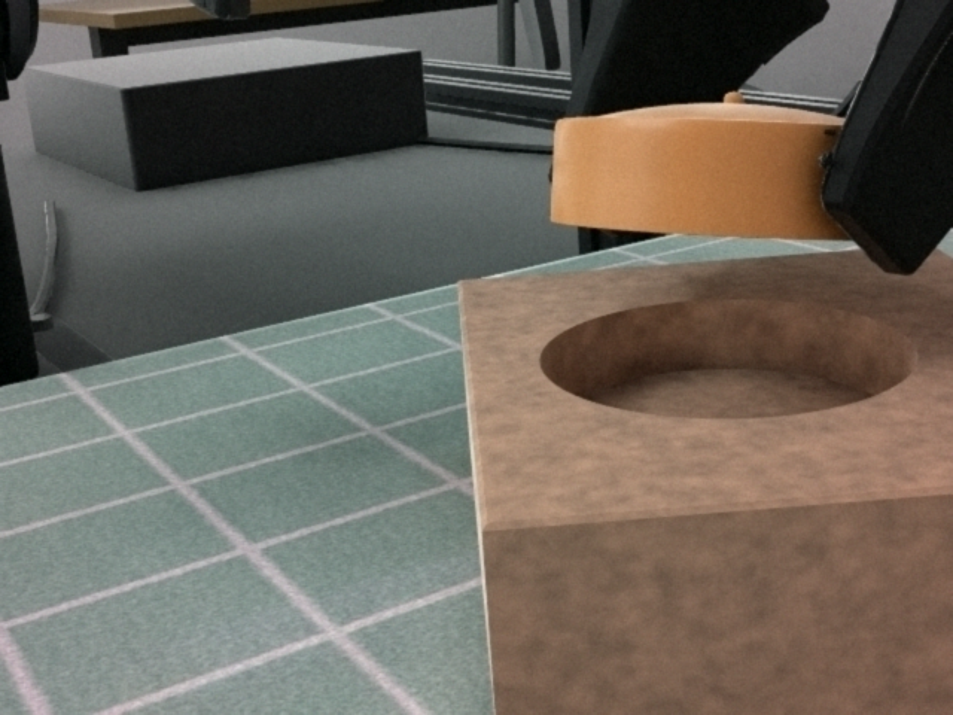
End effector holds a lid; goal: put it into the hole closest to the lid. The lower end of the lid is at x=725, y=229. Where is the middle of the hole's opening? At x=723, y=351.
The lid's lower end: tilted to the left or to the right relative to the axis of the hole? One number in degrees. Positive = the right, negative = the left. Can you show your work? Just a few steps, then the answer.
Lower end at x=725, y=229
20 mm back along its center line: x=732, y=113
If it were straight, that would be at x=724, y=114
The difference has a component of 8.9 px to the right
At about 5.9 px/mm, that's 8.9 / 5.9 = 1.5 mm
Its rear end leans asin(1.5 / 20) = 4° that way, so its lower end points to the left
So: -4
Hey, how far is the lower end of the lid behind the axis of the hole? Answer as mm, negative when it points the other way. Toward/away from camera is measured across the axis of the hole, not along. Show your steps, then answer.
Lower end at x=725, y=229, hole at x=723, y=351
Gap along the axis ≈ 18.1 mm
Pushed straight in, it lands at x=726, y=327
Its miss has a component of 24.2 px away from the viewer
Scale that way ≈ 1.76 px/mm
Offset = 24.2 / 1.76 = 13.8 mm
So: 13.8
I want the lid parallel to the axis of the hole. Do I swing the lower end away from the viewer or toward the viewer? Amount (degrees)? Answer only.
away, 11°
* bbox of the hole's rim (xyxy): [540, 299, 916, 418]
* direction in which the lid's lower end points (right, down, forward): [-0.04, 0.99, 0.14]
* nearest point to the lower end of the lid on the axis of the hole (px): x=722, y=248
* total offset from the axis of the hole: 13.8 mm
